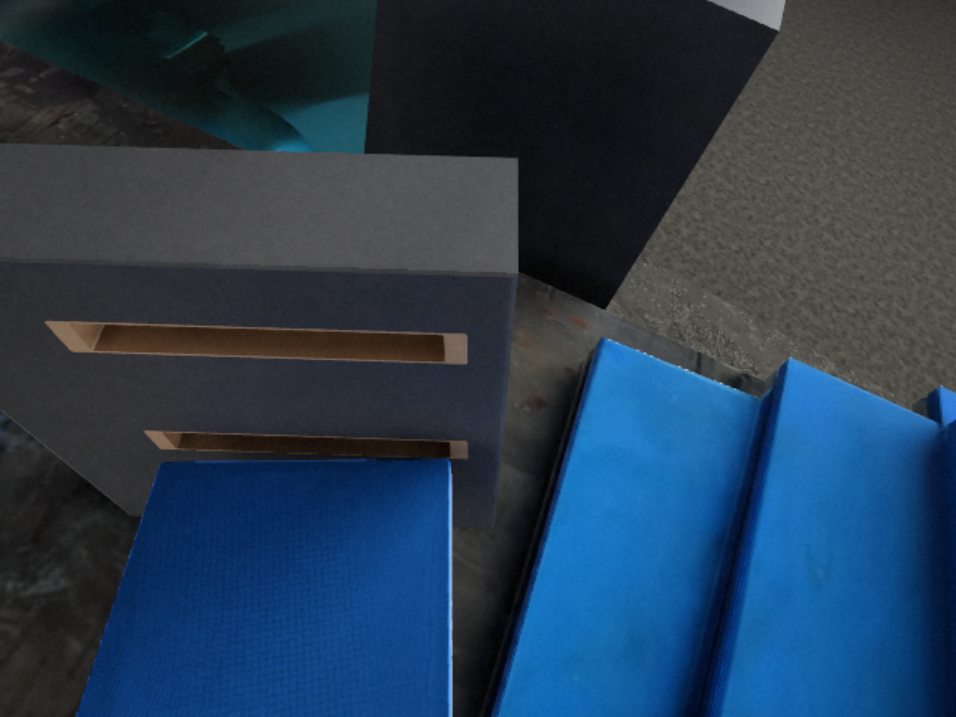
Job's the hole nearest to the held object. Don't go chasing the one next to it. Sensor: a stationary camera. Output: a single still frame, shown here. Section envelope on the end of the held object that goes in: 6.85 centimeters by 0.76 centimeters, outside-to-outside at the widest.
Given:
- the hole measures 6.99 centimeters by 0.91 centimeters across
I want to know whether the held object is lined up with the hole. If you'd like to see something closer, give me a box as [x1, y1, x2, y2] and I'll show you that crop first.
[10, 227, 500, 717]
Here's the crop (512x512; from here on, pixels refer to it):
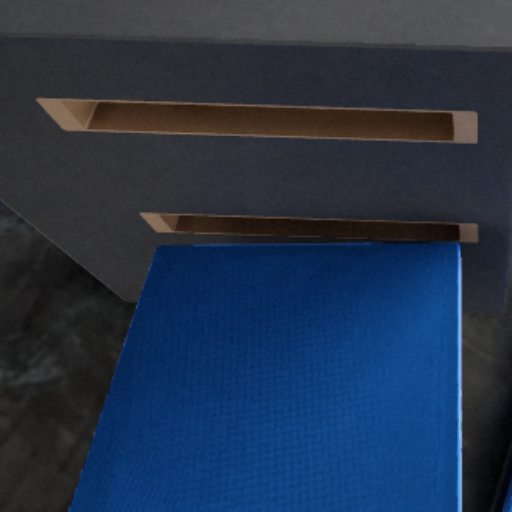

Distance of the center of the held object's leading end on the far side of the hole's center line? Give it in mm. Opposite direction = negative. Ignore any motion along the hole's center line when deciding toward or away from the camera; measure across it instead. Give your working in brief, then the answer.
Leading end at (313, 247), hole at (312, 228)
Gap along the axis ≈ 6.2 mm
Pushed straight in, it lands at (318, 222)
Its miss has a component of 6.3 px toward the camera
Scale that way ≈ 1.82 px/mm
Offset = 6.3 / 1.82 = 3.5 mm
Answer: -3.5

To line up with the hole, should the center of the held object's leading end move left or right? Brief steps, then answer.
Leading end at (313, 247), hole at (312, 228)
Gap along the axis ≈ 6.2 mm
Pushed straight in, it lands at (318, 222)
Its miss has a component of 4.7 px right
Scale that way ≈ 4.36 px/mm
Offset = 4.7 / 4.36 = 1.1 mm
Answer: left

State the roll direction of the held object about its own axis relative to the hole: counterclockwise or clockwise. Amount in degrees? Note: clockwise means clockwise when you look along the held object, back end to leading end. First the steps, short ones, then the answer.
Across its leading end, its midline runs from (167, 245) to (460, 248)
Matched to the hole, that would run from (166, 245) to (460, 249)
So it's rolled about 1° counterclockwise
Answer: counterclockwise, 1°

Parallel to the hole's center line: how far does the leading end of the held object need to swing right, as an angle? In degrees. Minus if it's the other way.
1

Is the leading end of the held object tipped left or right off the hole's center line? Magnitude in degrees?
left, 1°

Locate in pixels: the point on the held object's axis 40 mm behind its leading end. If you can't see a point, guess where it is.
(282, 435)

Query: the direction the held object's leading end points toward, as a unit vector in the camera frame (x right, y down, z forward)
[0.01, -0.83, 0.55]

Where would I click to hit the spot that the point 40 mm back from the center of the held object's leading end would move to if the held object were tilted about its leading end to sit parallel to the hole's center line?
(277, 435)
